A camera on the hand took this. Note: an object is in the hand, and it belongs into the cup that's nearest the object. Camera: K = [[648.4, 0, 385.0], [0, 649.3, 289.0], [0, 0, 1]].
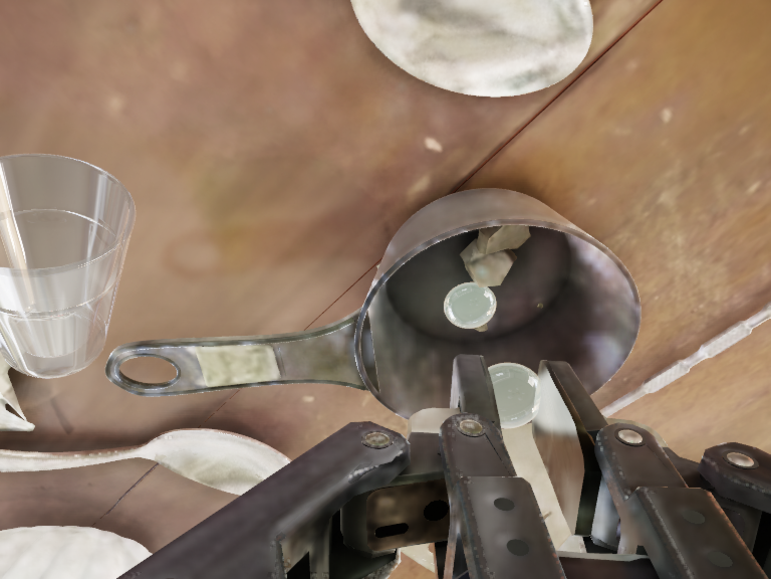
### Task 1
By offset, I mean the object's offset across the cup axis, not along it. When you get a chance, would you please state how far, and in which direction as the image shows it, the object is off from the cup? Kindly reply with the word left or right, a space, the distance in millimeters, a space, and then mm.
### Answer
left 1.3 mm
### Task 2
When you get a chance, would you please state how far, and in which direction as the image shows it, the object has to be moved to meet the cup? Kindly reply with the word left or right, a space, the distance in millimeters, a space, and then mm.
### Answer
right 1.3 mm
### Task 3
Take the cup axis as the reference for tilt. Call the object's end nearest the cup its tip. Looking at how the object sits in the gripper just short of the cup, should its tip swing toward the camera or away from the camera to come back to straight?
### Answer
Its tip should swing 10° toward the camera.
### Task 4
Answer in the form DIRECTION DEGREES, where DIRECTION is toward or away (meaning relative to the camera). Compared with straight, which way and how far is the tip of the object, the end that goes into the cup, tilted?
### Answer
away 10
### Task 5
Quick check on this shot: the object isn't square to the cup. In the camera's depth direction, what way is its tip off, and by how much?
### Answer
Away from the camera, 10°
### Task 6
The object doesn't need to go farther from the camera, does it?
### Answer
Yes, it does.
